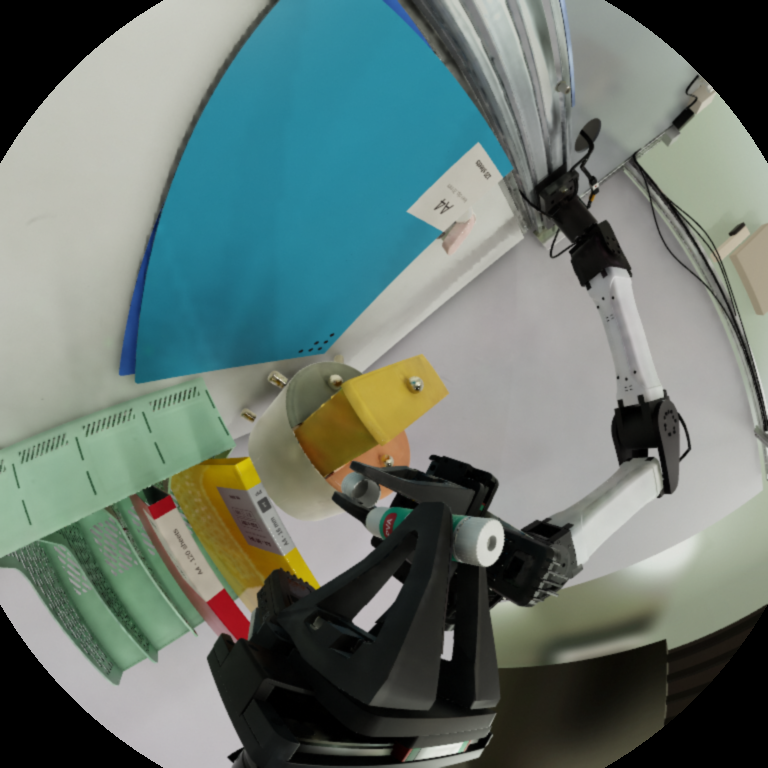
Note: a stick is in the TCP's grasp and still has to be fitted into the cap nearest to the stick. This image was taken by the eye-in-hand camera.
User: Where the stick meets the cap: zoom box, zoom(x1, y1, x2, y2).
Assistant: zoom(320, 460, 420, 560)
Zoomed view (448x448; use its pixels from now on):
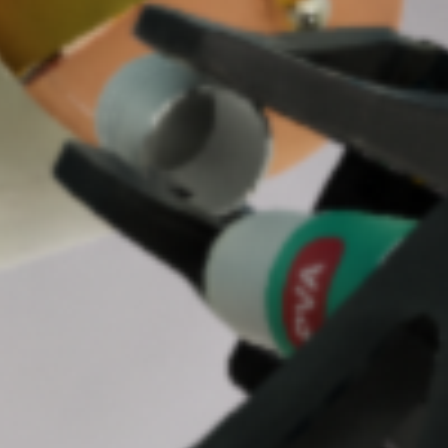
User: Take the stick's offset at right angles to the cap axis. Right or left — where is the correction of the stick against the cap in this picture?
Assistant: Right
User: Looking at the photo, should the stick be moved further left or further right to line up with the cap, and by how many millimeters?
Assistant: Further right, 1.3 mm
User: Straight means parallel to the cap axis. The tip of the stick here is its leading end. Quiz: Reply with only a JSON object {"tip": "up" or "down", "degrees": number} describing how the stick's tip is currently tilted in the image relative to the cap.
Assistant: {"tip": "down", "degrees": 10}
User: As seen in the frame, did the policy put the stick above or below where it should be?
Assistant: Below
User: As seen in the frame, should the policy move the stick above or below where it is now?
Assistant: Above
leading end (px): [255, 272]
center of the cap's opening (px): [207, 153]
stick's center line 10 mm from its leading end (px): [303, 284]
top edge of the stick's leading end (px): [248, 212]
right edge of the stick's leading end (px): [306, 261]
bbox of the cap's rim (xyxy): [145, 90, 268, 214]
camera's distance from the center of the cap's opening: 18.7 cm
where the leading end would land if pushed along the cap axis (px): [199, 225]
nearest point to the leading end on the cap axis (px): [264, 194]
